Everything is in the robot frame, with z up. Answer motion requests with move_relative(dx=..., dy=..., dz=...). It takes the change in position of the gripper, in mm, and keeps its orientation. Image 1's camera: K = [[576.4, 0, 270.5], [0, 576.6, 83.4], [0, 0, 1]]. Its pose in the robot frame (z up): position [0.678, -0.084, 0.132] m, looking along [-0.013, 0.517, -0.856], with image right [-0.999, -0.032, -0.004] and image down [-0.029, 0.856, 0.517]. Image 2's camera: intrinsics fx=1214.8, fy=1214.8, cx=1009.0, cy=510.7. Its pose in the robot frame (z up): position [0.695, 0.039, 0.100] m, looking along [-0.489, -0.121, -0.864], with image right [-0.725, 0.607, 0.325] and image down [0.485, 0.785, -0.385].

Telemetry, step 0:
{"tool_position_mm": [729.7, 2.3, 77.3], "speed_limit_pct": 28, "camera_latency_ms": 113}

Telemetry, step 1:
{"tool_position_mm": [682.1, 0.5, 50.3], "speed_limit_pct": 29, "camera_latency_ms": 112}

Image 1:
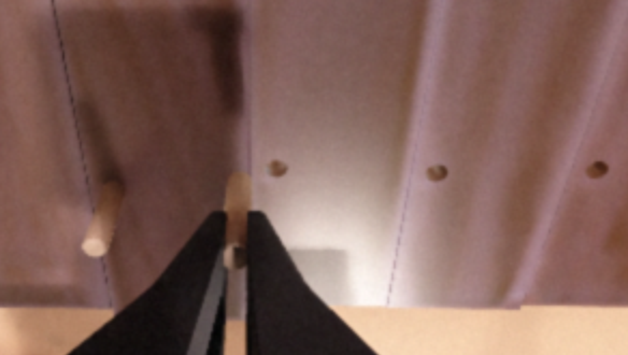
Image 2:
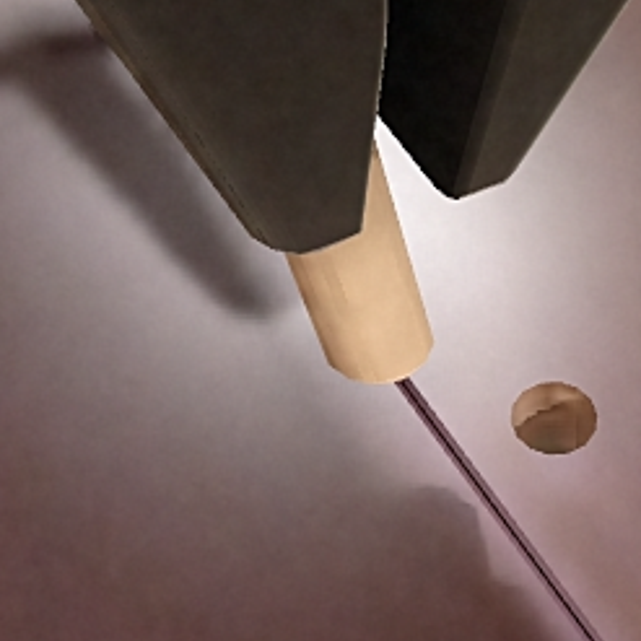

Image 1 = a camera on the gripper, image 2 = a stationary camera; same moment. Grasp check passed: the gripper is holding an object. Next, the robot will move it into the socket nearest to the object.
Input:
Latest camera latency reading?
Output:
112 ms
